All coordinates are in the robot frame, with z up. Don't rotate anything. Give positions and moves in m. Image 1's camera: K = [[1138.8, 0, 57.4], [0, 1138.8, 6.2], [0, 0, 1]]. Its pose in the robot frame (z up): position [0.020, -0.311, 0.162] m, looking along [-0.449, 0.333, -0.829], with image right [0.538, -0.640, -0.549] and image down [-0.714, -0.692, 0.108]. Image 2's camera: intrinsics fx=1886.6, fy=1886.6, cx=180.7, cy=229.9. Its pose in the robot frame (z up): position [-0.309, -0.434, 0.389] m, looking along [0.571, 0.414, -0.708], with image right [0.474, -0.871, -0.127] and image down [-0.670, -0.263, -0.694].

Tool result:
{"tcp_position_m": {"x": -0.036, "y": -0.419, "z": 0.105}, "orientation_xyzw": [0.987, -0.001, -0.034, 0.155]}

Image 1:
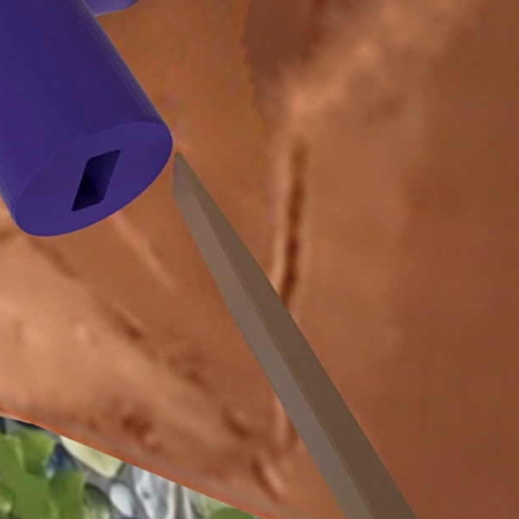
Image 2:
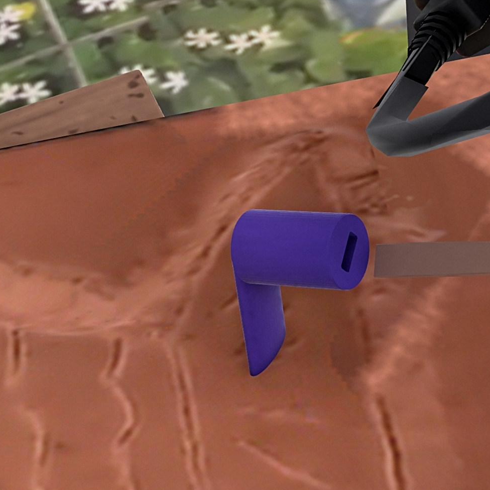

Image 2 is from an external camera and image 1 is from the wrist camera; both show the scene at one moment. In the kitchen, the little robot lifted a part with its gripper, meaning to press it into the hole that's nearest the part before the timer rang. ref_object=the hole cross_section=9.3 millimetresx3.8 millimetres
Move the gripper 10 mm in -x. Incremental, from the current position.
{"x": -0.010, "y": 0.000, "z": 0.000}
